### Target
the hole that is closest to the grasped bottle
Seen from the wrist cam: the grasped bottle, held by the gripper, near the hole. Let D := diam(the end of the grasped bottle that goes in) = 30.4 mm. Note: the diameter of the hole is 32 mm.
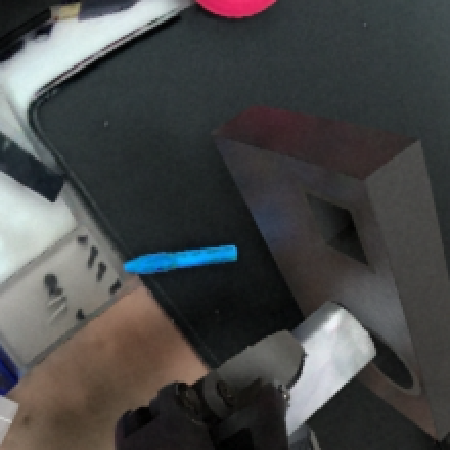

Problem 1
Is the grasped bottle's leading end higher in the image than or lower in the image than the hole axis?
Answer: higher
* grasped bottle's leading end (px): (353, 325)
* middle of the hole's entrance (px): (385, 361)
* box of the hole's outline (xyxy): [358, 331, 413, 389]
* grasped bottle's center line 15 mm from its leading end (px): (327, 348)
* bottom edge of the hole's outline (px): (411, 388)
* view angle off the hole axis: 72°
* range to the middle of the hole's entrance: 20.8 cm
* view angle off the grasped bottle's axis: 72°

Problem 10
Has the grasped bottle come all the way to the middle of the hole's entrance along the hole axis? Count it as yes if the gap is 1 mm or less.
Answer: yes
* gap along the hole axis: 0.3 mm
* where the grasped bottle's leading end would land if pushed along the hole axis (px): (353, 325)
